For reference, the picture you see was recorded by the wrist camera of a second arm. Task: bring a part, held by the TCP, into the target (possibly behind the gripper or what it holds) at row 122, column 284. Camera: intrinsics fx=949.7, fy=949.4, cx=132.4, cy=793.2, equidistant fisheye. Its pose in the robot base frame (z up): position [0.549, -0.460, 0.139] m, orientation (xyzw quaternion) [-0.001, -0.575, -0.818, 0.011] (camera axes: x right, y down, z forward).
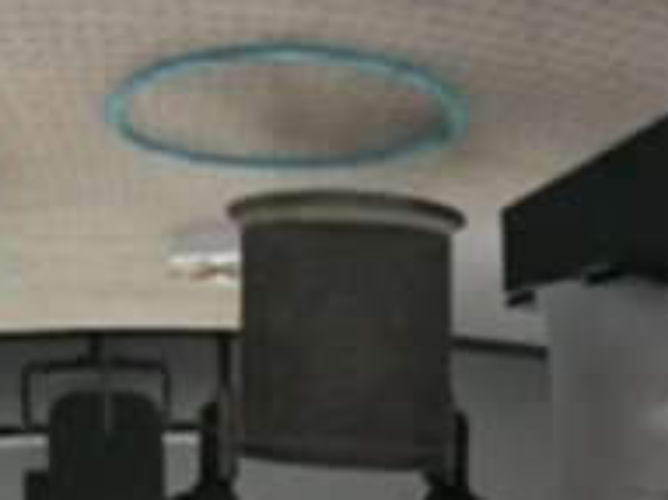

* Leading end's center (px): [346, 208]
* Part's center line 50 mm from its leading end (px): [345, 334]
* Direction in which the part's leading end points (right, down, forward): [-0.01, -0.89, -0.45]
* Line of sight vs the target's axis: 69°
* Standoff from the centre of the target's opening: 31.8 mm
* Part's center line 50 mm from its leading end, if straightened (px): [348, 333]
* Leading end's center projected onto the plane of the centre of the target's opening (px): [343, 133]
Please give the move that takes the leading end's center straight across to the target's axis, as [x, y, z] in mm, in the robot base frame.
[23.9, -7.4, 0.0]
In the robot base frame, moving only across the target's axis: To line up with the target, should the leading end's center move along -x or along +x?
+x
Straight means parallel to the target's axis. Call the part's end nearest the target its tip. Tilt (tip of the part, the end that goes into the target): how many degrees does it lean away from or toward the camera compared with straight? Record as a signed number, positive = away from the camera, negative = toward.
-7°
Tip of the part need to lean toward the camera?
No
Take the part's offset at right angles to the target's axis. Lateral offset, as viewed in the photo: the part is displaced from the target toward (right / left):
Right
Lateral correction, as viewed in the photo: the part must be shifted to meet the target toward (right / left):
Left
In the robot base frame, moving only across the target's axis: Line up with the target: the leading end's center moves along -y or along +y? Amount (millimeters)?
Can't tell exactly from this view: somewhere between 20.0 mm -y and 5.0 mm -y. A closer look or another angle would help.
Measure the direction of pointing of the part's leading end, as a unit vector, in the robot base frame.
[0.00, -0.12, -0.99]
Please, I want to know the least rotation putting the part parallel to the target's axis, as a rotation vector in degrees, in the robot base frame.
[7, 0, 0]
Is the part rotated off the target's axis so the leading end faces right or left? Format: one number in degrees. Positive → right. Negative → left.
1
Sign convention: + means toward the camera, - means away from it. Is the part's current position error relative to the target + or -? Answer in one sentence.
The error is -.
